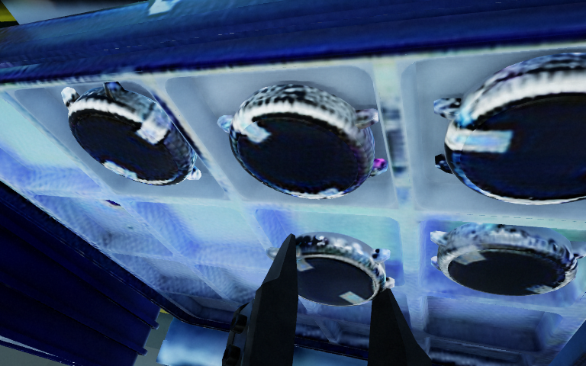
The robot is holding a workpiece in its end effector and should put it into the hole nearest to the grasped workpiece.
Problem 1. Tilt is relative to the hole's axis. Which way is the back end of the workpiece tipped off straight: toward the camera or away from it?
The back end is tipped toward the camera.

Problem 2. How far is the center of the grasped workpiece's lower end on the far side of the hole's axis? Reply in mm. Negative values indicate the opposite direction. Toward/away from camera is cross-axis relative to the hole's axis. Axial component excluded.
-0.7

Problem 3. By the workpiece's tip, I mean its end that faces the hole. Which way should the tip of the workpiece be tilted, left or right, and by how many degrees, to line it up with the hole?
Right, 3.5 degrees

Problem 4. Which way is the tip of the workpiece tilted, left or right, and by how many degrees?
Left, 3.5 degrees
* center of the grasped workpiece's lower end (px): [331, 258]
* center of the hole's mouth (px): [333, 251]
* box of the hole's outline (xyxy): [247, 207, 406, 288]
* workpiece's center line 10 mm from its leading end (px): [328, 279]
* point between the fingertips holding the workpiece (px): [334, 260]
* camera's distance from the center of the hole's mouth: 17.0 cm
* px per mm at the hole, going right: 2.3
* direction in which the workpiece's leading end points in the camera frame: [0.18, -0.72, 0.67]
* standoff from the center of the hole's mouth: 3.7 mm
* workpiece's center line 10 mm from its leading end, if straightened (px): [326, 280]
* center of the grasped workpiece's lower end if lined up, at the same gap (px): [331, 258]
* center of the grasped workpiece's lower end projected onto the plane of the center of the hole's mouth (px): [333, 250]
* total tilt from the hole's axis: 9.0°
